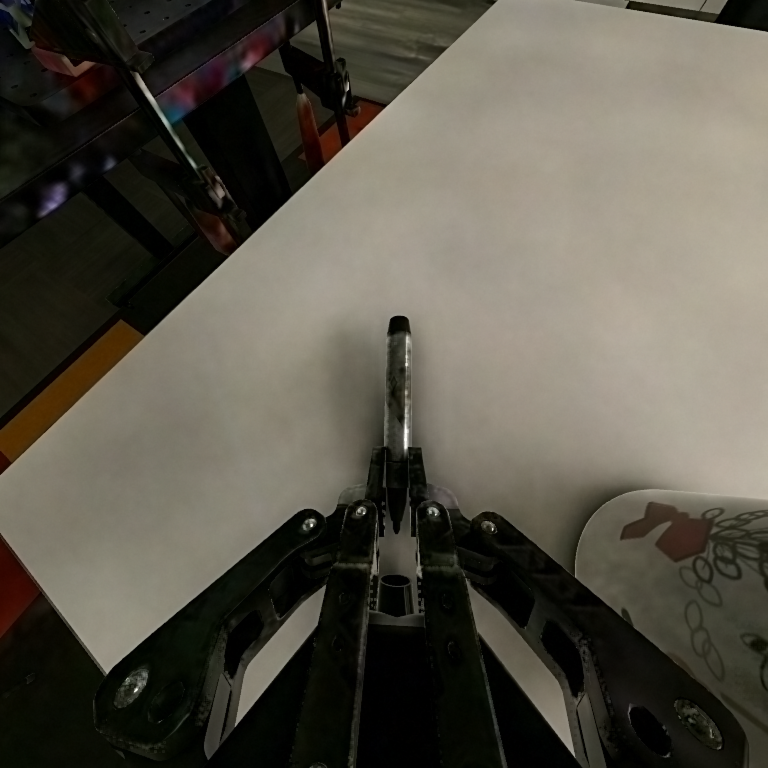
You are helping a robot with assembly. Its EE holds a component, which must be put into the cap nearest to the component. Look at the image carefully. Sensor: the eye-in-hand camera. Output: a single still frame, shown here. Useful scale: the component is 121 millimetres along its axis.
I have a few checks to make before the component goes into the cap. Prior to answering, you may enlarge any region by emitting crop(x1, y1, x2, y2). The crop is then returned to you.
crop(300, 450, 450, 600)
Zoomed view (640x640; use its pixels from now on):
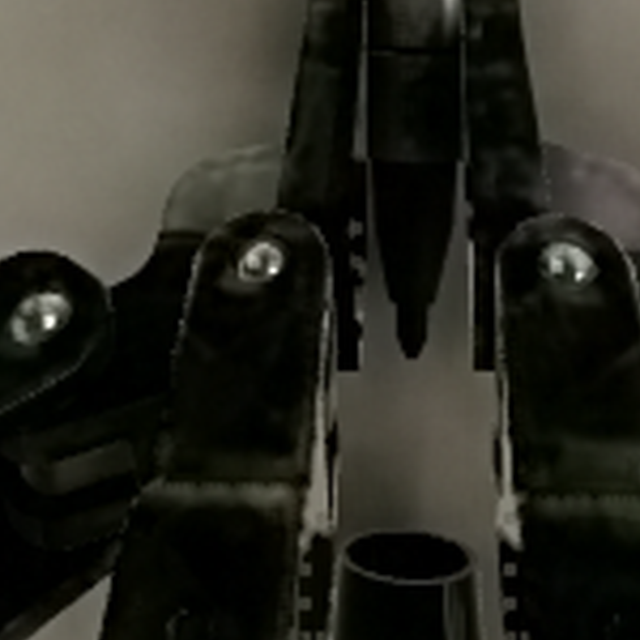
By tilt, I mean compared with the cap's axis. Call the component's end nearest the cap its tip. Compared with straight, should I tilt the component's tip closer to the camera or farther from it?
Closer to the camera.
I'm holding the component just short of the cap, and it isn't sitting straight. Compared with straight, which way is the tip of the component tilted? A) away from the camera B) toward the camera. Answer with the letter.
A
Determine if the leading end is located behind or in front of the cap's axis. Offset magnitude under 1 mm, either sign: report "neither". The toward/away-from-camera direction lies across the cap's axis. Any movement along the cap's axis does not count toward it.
Behind
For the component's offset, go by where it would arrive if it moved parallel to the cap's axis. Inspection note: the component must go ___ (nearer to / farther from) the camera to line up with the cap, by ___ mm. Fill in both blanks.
Nearer to, 5 mm
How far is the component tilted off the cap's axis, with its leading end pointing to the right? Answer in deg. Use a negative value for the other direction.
0.5
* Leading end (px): [411, 360]
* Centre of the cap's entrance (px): [407, 555]
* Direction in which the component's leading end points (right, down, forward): [-0.03, 0.98, -0.22]
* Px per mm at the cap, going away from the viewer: 3.5
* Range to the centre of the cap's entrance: 15.2 cm
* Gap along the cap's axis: 18 mm
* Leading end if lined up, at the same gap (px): [411, 368]
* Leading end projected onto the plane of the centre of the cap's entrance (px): [407, 539]
